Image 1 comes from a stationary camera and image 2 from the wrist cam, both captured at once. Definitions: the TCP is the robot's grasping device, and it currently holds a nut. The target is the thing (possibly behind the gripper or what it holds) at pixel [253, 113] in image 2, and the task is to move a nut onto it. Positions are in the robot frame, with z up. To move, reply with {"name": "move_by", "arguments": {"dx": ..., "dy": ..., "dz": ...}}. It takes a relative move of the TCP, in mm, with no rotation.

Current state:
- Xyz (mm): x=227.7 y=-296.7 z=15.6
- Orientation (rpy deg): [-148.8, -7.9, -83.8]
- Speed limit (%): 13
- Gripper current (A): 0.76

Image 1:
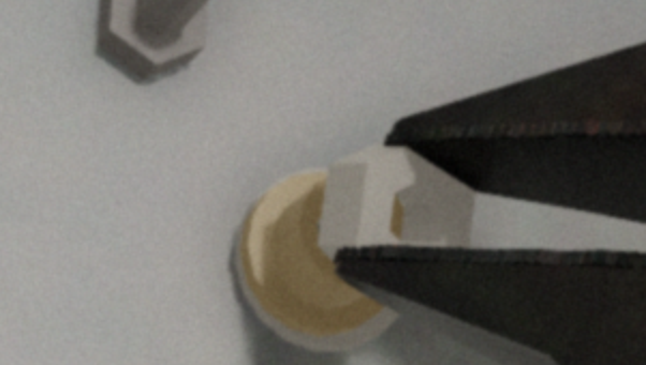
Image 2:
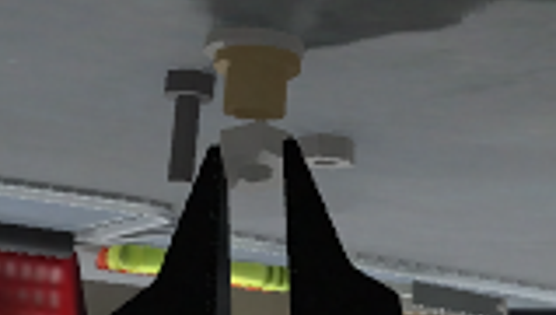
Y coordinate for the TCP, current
-296.7
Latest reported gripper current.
0.76 A
